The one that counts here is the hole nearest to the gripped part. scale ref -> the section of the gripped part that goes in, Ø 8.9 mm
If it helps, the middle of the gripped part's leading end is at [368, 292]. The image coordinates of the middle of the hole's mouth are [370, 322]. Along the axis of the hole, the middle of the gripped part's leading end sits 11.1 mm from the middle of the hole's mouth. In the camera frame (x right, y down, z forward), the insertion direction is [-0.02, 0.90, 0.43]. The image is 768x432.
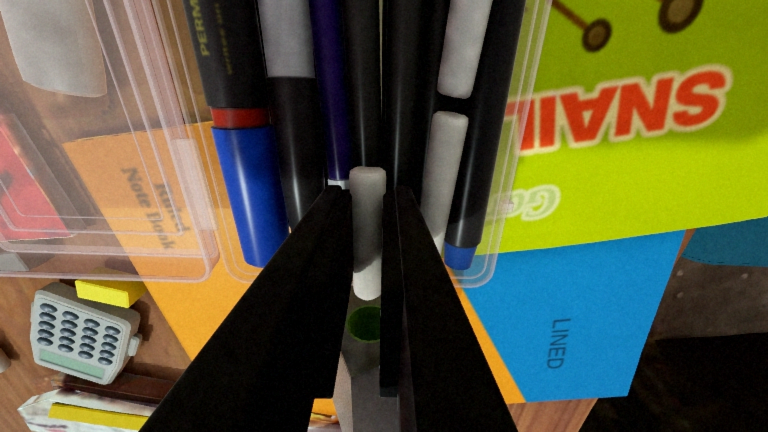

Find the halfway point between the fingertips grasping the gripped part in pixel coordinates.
[368, 226]
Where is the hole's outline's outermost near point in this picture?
[370, 340]
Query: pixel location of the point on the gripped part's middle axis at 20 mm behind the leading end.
[368, 230]
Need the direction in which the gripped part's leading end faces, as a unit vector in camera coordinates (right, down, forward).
[-0.02, 0.93, 0.37]
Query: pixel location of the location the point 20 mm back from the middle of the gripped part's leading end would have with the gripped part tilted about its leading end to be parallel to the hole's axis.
[367, 232]
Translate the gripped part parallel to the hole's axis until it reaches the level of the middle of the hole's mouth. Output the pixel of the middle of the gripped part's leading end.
[368, 321]
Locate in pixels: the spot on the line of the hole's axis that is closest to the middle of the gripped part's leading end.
[370, 293]
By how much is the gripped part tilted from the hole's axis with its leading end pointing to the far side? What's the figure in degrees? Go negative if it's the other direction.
-4
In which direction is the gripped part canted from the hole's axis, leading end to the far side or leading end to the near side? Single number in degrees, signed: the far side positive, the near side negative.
-4
